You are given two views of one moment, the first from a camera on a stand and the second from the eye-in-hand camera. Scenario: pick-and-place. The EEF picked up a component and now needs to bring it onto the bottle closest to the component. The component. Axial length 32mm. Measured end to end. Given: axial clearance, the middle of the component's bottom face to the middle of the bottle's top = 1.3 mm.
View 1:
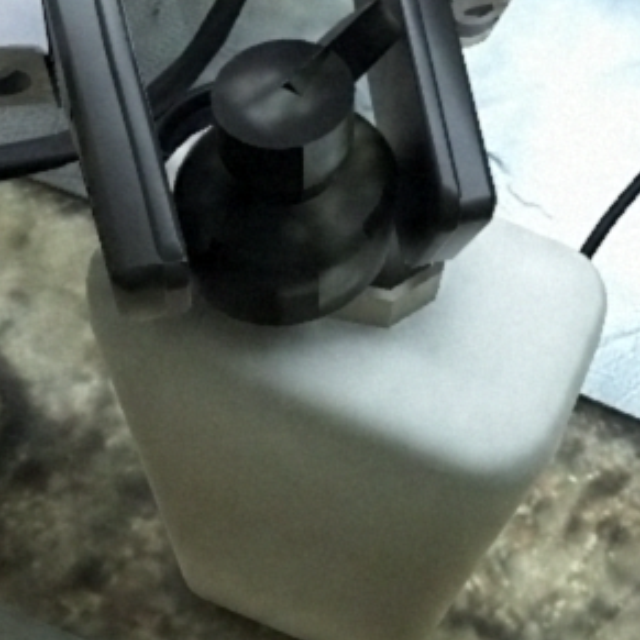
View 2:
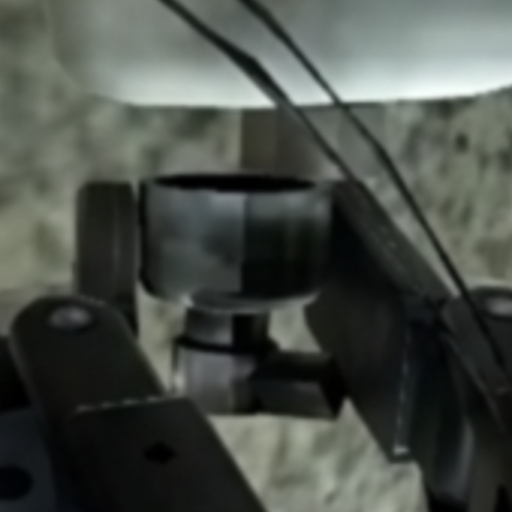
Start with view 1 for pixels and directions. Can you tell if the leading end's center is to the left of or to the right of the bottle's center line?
Left
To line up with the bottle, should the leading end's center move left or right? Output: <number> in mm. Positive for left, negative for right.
-10.3
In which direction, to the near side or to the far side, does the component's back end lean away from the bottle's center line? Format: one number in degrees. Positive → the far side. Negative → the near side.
-0.2
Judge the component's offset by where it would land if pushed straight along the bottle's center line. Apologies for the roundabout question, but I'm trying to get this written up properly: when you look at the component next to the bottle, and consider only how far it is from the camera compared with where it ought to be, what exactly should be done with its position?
Move it farther from the camera
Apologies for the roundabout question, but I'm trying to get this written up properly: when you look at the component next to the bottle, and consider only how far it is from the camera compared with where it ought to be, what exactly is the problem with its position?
It's too close to the camera
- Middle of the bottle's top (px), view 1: (376, 230)
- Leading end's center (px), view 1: (290, 238)
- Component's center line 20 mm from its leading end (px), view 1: (287, 149)
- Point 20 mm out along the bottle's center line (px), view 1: (388, 144)
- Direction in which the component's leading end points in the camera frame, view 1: [-0.19, 0.50, 0.84]
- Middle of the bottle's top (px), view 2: (313, 169)
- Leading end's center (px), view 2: (234, 178)
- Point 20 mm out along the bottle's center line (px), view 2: (306, 316)
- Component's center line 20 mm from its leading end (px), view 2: (226, 326)
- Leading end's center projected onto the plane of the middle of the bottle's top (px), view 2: (234, 168)
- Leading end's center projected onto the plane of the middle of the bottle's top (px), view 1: (290, 243)
